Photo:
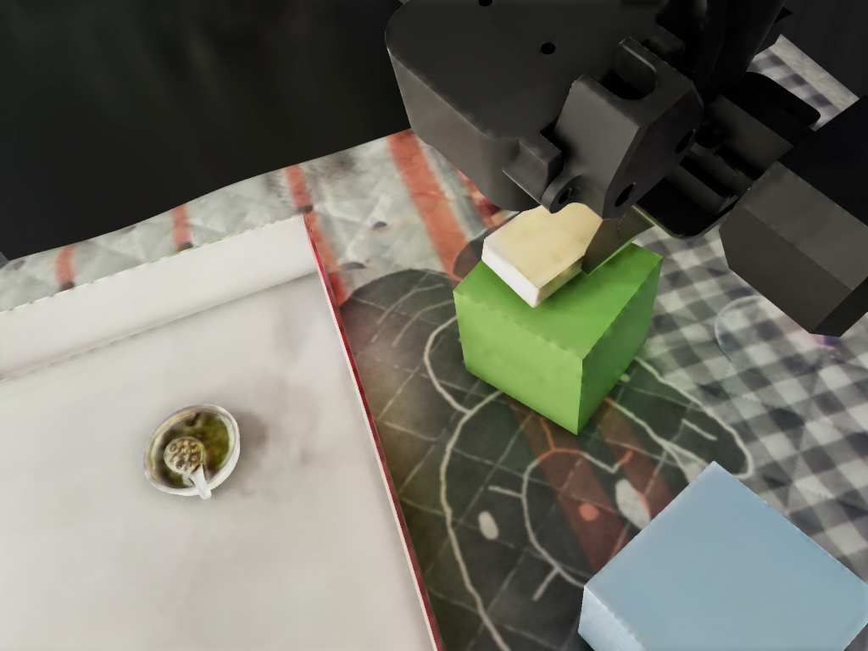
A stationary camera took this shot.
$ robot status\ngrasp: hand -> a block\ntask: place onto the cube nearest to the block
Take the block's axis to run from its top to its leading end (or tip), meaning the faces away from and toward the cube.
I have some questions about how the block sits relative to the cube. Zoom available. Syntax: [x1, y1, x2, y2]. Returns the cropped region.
[360, 130, 770, 540]
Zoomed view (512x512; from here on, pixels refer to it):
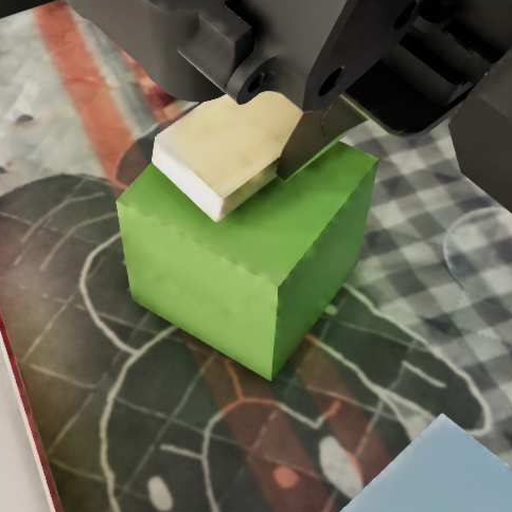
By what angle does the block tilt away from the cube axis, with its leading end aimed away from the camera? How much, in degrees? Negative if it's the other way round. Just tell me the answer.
+6
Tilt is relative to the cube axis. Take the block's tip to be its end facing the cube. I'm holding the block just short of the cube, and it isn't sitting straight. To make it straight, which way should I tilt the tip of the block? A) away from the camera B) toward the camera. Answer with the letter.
B
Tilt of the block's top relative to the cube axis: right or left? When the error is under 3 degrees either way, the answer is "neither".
Right
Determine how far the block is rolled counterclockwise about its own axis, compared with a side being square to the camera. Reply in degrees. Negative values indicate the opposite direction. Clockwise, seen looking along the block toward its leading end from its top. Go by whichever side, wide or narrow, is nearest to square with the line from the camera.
-31
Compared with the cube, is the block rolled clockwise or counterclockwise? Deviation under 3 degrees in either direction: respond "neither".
Clockwise
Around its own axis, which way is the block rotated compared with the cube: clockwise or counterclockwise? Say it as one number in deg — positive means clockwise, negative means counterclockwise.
+11
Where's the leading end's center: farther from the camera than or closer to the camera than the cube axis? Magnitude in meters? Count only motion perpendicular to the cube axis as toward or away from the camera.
0.0106 m farther
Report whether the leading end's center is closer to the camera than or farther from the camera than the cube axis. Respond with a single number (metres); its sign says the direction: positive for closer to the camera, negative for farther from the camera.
-0.0106
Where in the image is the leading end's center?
x=251, y=141
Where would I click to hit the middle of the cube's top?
x=246, y=178
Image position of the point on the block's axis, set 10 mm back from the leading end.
x=257, y=122
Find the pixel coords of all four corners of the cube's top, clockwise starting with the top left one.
x=220, y=86, x=381, y=157, x=278, y=288, x=114, y=199
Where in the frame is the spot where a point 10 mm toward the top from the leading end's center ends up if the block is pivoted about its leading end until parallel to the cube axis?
x=251, y=119
